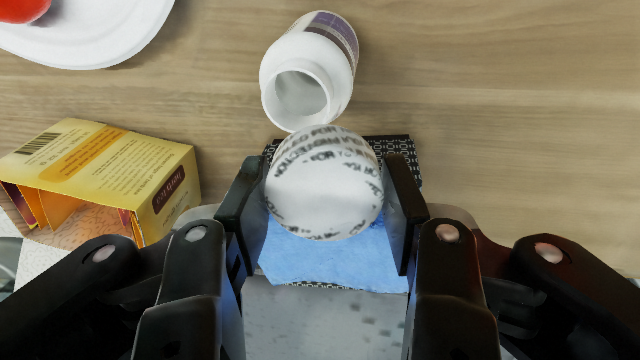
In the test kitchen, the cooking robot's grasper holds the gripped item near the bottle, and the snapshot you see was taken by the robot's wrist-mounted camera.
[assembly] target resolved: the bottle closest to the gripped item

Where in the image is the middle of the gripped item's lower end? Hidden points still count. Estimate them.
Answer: (325, 170)

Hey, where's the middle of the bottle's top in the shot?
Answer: (295, 103)

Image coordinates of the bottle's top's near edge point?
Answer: (306, 69)

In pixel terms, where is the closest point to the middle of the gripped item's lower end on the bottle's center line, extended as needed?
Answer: (274, 142)

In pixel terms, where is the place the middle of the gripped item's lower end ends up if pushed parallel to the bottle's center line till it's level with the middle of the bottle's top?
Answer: (336, 126)

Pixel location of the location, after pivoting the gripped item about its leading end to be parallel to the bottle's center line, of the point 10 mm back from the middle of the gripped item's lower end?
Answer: (321, 187)

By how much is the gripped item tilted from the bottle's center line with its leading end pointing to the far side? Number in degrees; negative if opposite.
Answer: 4

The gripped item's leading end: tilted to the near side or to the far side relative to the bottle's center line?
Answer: Far side

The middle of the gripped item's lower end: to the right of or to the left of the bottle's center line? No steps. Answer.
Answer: Right

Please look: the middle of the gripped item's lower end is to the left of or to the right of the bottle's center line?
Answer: Right

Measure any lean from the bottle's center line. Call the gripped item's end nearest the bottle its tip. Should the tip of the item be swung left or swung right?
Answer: It should be swung right.

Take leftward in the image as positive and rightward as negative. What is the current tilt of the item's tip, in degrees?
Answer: 7°

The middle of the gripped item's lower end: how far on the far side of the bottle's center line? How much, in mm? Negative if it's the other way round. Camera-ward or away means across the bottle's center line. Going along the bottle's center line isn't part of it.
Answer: 3.1

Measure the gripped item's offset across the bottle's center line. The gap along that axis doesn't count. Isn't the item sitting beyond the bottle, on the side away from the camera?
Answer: Yes

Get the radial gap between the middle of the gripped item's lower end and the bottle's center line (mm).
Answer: 20.6
